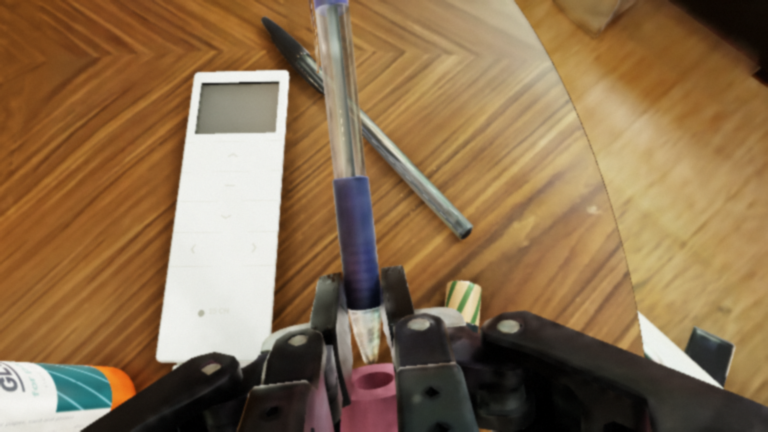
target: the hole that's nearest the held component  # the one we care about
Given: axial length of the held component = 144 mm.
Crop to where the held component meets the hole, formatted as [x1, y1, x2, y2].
[270, 240, 440, 410]
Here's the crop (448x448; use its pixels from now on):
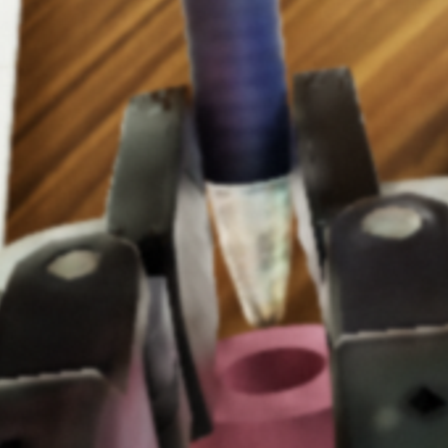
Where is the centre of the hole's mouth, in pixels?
(273, 370)
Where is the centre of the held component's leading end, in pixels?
(265, 323)
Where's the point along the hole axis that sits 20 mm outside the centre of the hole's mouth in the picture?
(251, 203)
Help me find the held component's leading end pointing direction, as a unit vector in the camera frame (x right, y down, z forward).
[0.10, 0.98, 0.16]
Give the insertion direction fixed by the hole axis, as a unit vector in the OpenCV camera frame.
[0.13, 0.99, 0.08]
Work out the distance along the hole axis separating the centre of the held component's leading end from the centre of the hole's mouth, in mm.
5.1 mm
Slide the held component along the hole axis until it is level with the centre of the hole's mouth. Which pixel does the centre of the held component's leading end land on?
(271, 364)
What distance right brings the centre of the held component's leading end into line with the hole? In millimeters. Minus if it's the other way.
0.2
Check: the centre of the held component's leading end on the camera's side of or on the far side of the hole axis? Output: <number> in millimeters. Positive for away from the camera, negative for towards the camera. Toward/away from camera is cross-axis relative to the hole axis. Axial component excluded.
1.7
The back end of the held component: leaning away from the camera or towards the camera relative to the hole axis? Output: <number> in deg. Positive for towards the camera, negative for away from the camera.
5
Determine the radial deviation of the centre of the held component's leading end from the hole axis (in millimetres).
1.7 mm
